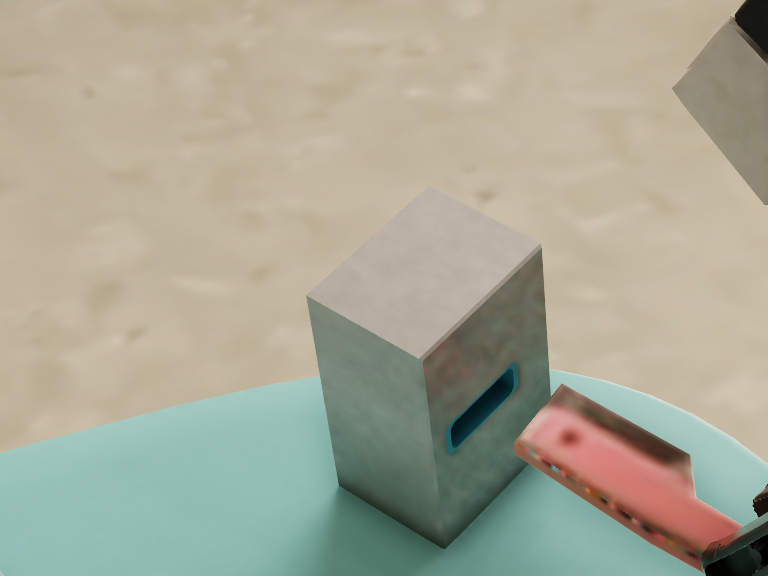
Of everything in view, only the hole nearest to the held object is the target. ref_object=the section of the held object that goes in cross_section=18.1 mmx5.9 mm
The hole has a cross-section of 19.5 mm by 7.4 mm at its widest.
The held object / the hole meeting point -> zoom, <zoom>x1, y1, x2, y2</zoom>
<zoom>368, 176, 768, 576</zoom>
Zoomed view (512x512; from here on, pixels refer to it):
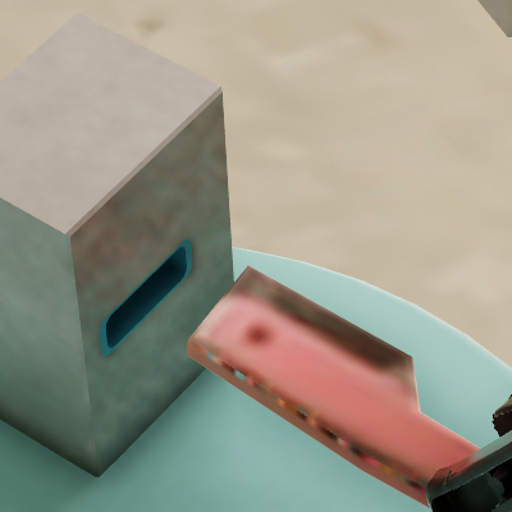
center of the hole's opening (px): (146, 297)
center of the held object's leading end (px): (214, 307)
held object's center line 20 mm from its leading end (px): (321, 369)
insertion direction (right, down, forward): [-0.76, -0.42, 0.50]
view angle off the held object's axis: 69°
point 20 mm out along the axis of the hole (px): (251, 356)
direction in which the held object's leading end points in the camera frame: [-0.78, -0.44, 0.44]
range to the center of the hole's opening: 44.0 cm
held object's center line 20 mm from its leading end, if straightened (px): (319, 366)
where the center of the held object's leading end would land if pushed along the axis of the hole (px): (180, 288)
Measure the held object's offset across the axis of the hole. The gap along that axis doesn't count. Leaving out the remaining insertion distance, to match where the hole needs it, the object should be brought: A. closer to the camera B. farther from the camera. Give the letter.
A
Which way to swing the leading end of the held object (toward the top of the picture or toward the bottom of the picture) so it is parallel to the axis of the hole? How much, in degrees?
1° down
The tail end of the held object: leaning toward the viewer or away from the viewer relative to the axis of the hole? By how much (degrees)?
4° away
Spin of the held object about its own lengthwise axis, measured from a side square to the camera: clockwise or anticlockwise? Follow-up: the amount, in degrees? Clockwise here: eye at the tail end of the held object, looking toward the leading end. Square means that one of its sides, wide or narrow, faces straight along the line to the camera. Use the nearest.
32° clockwise
